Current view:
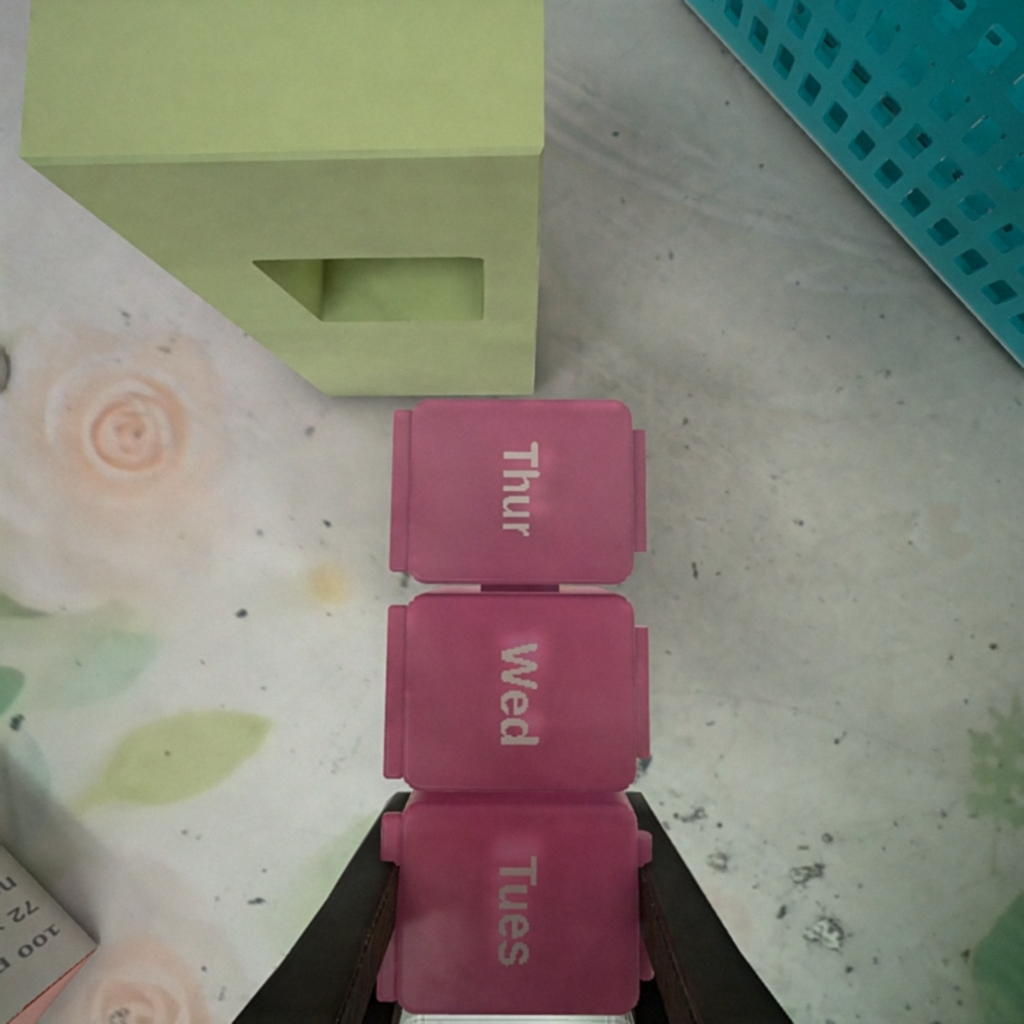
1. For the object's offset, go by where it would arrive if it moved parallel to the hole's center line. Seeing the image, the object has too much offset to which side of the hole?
The right
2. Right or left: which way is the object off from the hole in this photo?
It's off to the right.
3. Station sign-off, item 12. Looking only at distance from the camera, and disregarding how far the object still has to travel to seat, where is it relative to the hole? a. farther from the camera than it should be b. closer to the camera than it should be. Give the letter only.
b
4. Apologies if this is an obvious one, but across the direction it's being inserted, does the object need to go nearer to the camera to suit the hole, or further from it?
further
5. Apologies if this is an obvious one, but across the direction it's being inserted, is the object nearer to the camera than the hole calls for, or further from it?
nearer
